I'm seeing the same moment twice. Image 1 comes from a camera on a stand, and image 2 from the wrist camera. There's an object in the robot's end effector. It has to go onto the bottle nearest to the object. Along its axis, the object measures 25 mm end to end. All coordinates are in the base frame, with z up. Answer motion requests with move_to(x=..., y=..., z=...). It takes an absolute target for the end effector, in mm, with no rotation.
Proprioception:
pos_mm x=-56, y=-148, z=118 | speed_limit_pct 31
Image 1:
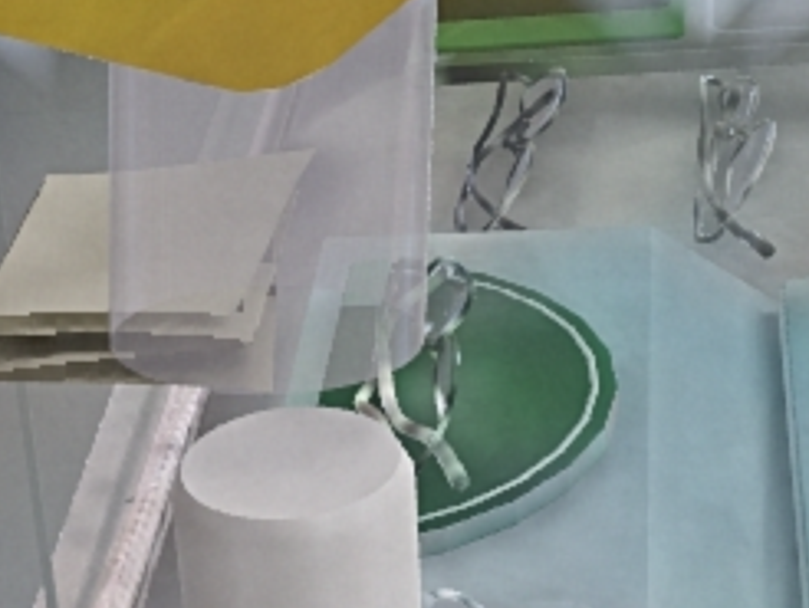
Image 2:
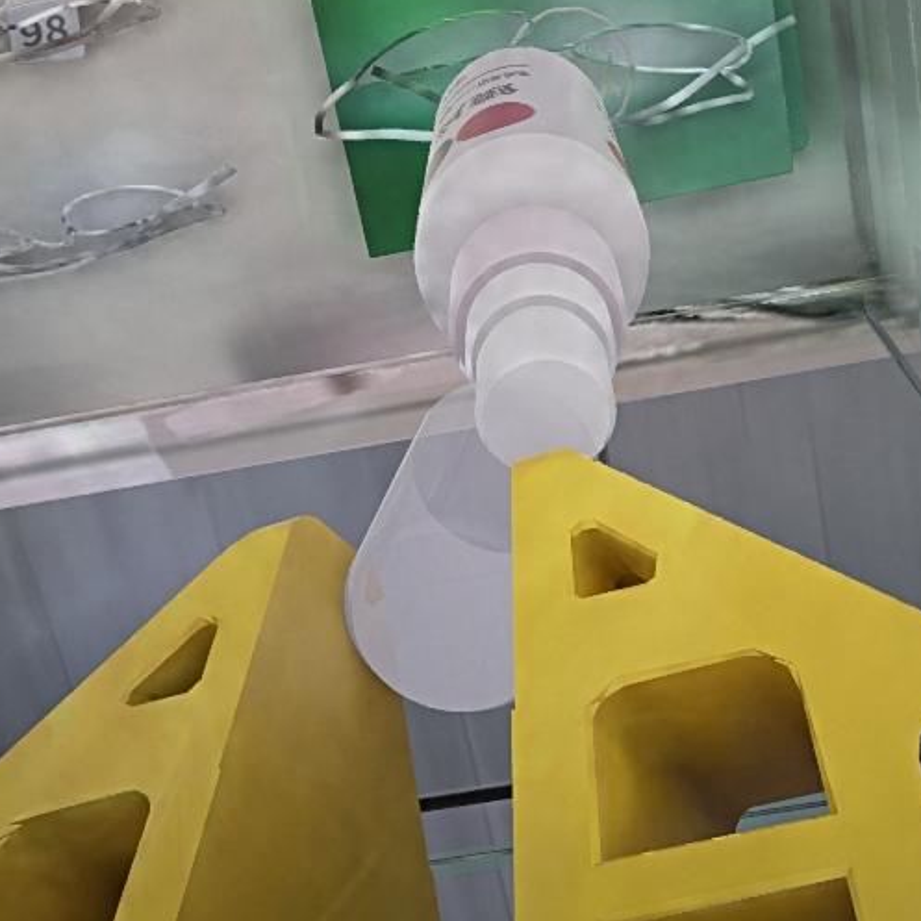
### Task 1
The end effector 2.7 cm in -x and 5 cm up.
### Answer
move_to(x=-83, y=-148, z=168)
